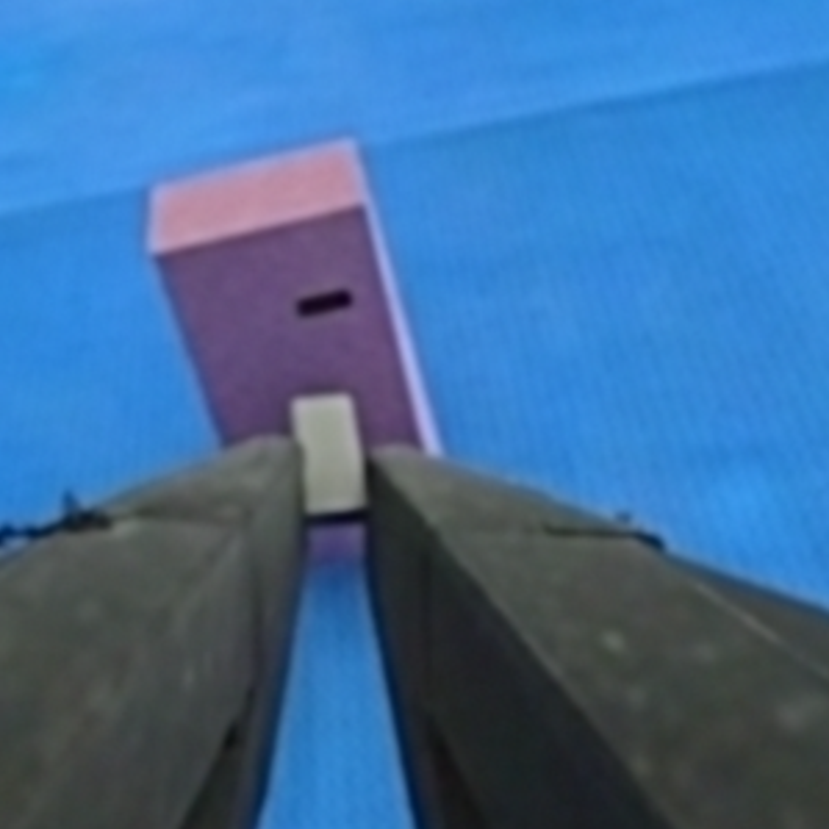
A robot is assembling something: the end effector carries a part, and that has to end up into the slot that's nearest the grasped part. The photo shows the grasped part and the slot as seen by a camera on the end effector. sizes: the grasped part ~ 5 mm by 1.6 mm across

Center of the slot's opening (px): (323,303)
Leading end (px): (320,405)
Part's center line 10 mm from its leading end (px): (333,488)
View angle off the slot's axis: 35.3°
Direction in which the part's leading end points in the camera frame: [-0.09, -0.49, 0.87]
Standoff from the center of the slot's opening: 21 mm
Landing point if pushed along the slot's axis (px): (302,269)
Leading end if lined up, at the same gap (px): (344,442)
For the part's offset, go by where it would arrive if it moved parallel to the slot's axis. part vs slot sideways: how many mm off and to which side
2 mm, left
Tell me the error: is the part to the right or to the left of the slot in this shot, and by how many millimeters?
To the left, 2 millimeters
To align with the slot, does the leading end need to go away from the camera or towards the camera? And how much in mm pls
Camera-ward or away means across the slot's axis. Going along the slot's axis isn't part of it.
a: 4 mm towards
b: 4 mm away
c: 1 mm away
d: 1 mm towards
b
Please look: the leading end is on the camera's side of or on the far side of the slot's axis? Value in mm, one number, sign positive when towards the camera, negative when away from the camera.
4
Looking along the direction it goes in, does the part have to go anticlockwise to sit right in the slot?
Yes
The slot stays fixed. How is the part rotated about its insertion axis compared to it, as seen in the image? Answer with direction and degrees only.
clockwise 10.6 degrees
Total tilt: 0.9°
